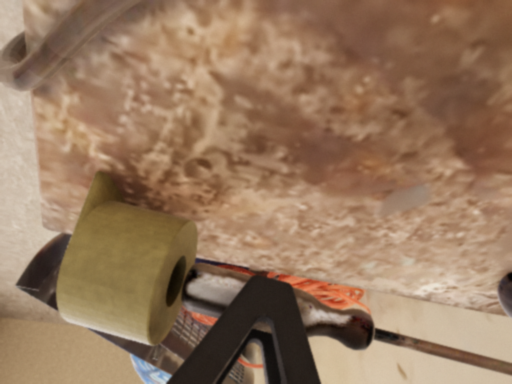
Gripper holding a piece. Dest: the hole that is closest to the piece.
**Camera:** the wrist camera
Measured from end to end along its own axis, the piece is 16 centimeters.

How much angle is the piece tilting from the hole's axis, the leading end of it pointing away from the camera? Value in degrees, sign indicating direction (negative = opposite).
-1

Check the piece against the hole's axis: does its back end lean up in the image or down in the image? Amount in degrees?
0 degrees

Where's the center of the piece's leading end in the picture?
x=184, y=283

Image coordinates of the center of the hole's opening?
x=176, y=280

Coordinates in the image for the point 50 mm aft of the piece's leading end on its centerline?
x=317, y=318

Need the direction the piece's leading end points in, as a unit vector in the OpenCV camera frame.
[-0.97, -0.23, 0.08]

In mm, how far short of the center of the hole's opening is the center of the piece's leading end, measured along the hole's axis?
4 mm

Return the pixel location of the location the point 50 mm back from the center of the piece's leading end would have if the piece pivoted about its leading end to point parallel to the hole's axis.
x=318, y=318

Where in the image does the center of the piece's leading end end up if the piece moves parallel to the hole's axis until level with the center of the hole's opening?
x=175, y=280
